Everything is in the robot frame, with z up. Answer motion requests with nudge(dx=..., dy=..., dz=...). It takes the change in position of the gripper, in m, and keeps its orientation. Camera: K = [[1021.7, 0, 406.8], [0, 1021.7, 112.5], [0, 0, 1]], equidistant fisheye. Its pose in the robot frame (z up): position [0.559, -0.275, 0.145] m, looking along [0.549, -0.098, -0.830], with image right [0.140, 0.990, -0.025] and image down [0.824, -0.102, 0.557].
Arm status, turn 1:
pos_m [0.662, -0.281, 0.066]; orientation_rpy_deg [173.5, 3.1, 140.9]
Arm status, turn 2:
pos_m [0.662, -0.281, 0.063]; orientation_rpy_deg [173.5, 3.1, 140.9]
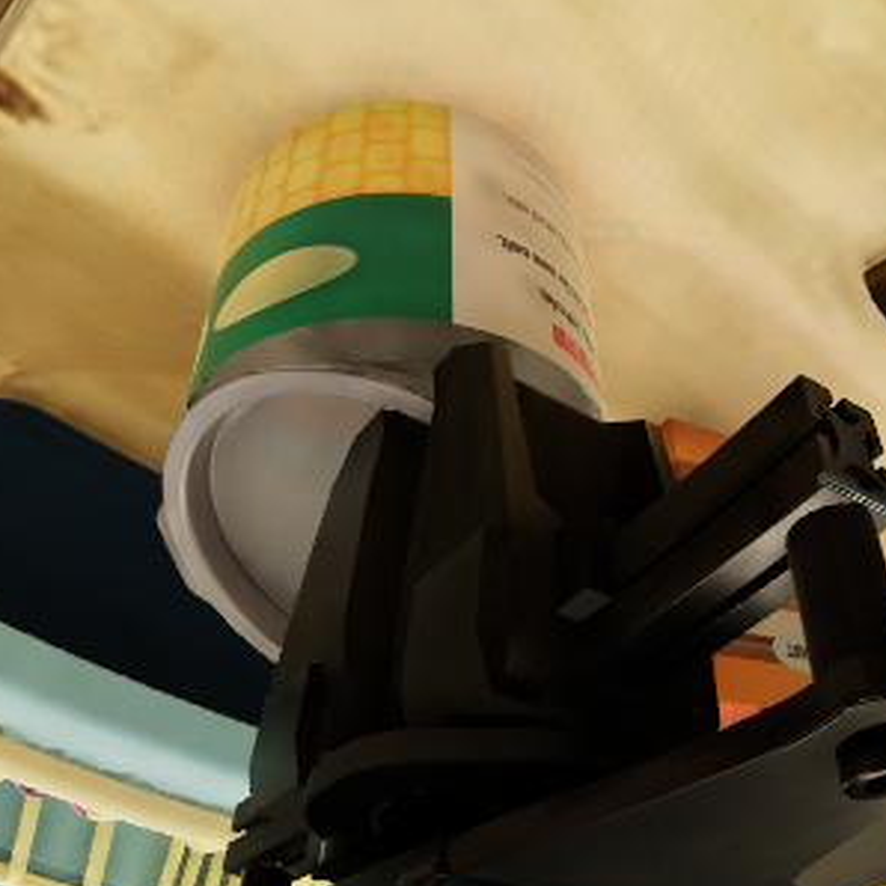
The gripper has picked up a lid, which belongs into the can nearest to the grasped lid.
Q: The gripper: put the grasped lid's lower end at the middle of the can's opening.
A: nudge(dx=-0.001, dy=0.001, dz=-0.013)
